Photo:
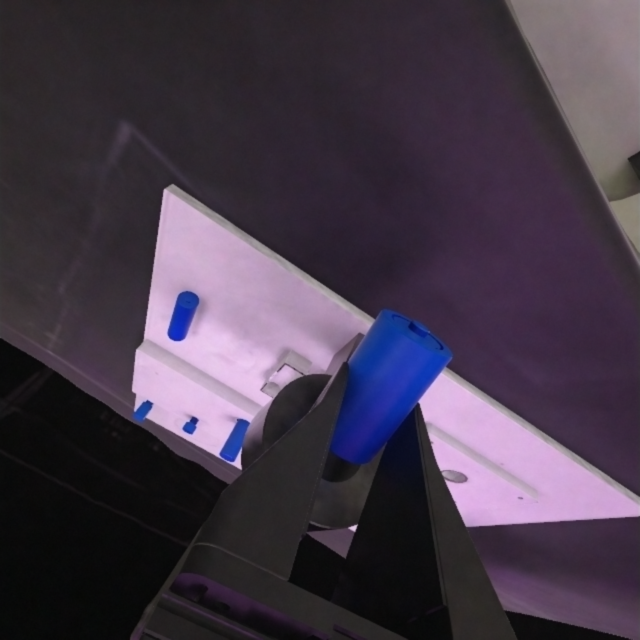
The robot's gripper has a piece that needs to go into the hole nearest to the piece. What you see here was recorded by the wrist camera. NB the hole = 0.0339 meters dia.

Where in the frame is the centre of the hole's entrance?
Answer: [333, 441]
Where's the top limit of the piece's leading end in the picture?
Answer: [319, 409]
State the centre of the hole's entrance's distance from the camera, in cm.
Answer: 16.1 cm
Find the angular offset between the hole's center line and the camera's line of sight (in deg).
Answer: 33°
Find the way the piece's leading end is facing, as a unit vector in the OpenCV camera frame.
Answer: [-0.48, 0.82, 0.31]
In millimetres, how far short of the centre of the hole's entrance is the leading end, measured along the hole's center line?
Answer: 8 mm
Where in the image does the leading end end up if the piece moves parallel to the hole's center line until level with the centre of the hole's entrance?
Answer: [335, 438]
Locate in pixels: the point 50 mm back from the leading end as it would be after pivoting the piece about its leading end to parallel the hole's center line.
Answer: [418, 396]
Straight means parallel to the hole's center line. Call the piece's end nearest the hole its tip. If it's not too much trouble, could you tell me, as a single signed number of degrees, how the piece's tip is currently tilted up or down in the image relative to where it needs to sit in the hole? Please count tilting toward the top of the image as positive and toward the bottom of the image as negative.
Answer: -23°
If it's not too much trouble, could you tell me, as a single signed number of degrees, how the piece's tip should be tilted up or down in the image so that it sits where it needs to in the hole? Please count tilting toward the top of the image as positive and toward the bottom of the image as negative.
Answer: +23°
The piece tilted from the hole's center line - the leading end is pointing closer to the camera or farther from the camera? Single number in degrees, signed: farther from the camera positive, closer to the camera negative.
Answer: -20
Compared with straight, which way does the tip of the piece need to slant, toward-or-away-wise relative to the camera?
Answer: Away from the camera
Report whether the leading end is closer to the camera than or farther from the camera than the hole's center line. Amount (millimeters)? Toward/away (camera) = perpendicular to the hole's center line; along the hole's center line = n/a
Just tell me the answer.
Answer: Farther, 2 mm
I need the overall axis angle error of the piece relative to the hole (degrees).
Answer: 30°
